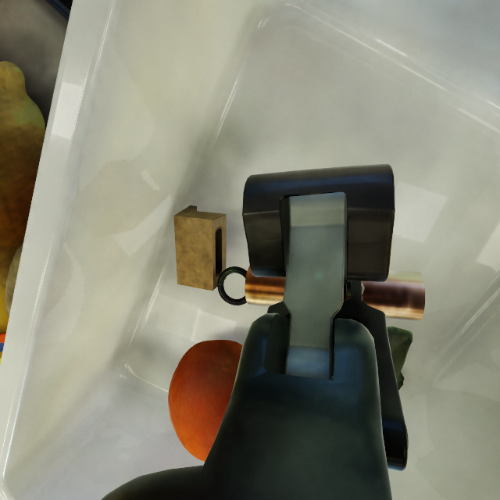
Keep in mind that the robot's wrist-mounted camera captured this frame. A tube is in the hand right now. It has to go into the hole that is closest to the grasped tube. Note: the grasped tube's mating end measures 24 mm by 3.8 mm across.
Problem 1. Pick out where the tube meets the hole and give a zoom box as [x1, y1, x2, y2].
[180, 200, 360, 380]
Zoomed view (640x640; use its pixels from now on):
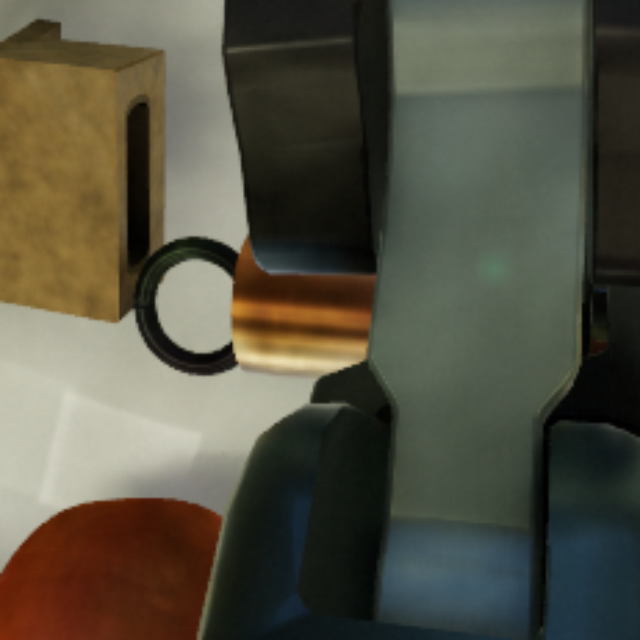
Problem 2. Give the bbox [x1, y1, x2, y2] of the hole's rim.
[126, 102, 149, 266]
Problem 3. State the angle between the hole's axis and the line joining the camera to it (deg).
66.0
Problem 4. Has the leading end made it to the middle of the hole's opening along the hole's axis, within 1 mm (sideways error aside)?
yes
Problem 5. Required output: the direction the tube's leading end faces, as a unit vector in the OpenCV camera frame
[-0.95, -0.03, 0.31]
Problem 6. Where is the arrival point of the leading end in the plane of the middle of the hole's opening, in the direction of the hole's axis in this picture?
[129, 300]
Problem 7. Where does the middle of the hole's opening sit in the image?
[138, 185]
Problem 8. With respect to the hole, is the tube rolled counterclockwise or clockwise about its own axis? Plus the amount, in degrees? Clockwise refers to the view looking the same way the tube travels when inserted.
11.4° clockwise
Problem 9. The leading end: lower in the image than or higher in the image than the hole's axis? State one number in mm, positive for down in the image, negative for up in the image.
+20
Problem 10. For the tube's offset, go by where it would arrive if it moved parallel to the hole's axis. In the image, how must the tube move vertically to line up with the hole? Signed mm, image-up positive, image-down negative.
+20 mm
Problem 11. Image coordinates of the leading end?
[133, 301]
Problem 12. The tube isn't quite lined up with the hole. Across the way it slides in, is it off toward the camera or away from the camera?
away
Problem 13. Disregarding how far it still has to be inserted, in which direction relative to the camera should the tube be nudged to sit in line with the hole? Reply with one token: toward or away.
toward
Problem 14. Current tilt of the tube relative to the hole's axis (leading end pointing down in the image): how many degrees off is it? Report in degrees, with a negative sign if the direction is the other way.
+5.3
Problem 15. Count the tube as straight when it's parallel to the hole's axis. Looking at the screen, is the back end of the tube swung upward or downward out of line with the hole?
upward
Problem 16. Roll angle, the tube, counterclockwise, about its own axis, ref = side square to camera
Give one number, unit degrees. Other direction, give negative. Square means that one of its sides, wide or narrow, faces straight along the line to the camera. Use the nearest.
+13.2
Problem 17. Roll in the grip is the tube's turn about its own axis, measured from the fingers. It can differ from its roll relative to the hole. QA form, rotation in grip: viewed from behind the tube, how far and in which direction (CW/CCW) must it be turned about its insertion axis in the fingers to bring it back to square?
14.1° CCW
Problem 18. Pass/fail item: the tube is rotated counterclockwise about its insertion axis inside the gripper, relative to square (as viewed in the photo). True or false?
False
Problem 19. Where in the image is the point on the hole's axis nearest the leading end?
[143, 185]
